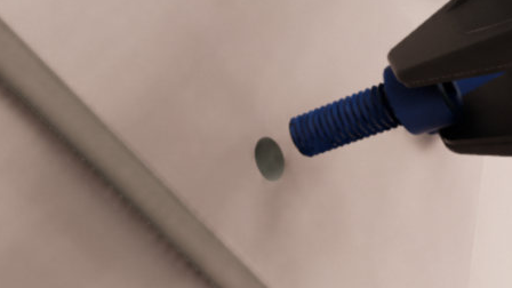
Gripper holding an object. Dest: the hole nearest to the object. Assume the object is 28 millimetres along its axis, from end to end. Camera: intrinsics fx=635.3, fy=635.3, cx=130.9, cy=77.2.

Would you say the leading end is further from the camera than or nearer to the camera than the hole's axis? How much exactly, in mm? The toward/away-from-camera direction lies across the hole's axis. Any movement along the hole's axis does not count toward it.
0.6 mm nearer
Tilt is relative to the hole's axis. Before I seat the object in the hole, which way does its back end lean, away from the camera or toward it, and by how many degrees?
Away from the camera, by 9 degrees.
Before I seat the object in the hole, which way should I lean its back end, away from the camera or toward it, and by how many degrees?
Toward the camera, by 9 degrees.
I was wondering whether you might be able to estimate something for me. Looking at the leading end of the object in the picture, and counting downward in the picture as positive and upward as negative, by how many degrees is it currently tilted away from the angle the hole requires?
+5°
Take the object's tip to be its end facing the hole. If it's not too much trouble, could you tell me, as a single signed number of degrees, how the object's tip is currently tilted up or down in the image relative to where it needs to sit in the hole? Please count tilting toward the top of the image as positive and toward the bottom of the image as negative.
-5°
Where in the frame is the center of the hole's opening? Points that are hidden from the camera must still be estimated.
(270, 159)
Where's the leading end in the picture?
(300, 137)
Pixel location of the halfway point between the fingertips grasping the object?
(421, 106)
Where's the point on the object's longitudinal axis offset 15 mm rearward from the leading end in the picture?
(373, 111)
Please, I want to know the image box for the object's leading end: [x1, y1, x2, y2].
[288, 117, 312, 158]
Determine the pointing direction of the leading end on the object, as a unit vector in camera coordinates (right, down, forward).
[-0.71, 0.37, 0.60]
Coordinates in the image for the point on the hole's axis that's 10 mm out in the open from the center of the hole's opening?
(311, 149)
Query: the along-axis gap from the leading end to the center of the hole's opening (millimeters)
8.8
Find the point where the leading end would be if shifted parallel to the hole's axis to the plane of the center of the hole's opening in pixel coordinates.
(265, 146)
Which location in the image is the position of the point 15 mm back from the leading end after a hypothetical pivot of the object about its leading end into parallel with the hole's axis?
(369, 119)
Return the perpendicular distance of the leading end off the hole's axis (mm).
2.7
